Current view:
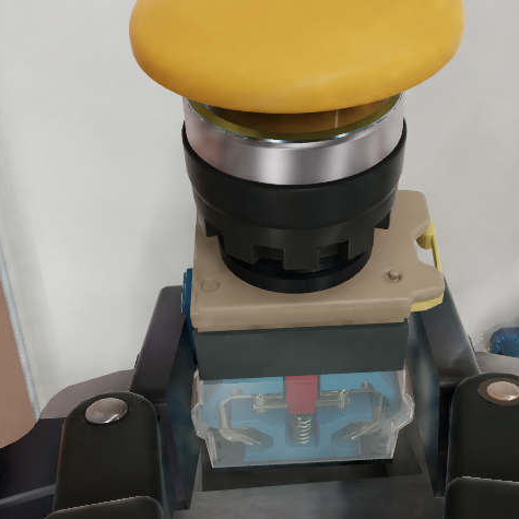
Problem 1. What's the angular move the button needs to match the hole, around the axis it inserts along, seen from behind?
4 degrees counterclockwise
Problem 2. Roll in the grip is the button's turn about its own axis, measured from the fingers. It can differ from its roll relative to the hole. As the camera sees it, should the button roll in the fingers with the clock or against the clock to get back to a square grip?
with the clock
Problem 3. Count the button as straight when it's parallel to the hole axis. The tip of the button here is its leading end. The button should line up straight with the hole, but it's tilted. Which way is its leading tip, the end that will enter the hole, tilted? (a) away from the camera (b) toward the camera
a
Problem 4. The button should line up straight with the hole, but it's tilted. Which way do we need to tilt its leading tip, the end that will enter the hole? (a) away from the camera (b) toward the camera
b
